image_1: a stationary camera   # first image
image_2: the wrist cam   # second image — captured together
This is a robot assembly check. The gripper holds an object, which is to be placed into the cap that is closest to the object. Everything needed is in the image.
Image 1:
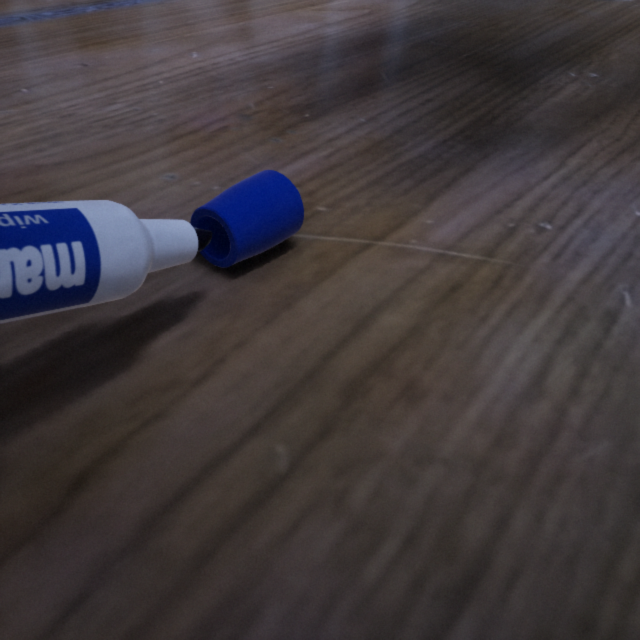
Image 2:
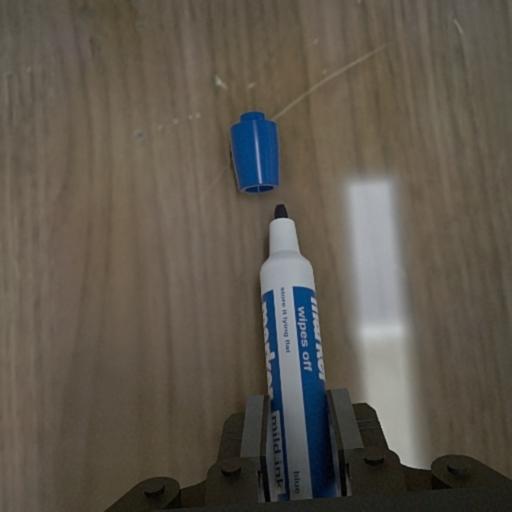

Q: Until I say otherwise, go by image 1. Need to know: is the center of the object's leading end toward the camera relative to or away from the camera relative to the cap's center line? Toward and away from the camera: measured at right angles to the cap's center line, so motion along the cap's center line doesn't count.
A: Toward
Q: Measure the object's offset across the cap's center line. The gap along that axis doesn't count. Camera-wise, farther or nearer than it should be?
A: Nearer
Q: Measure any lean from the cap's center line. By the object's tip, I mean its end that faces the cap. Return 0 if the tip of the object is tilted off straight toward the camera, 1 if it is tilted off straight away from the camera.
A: 1
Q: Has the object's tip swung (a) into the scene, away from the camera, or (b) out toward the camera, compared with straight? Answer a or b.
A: a
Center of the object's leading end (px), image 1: [210, 240]
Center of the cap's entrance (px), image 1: [212, 238]
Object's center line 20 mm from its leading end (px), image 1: [138, 249]
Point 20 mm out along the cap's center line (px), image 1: [146, 273]
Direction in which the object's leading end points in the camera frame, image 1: [0.55, -0.19, 0.81]
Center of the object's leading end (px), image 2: [278, 203]
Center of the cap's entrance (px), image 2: [259, 189]
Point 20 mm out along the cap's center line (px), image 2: [264, 242]
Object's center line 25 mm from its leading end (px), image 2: [284, 266]
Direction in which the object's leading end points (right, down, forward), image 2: [-0.06, -0.91, 0.41]
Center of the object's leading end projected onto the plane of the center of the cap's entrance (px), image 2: [276, 184]
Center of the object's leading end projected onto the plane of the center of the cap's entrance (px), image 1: [232, 228]
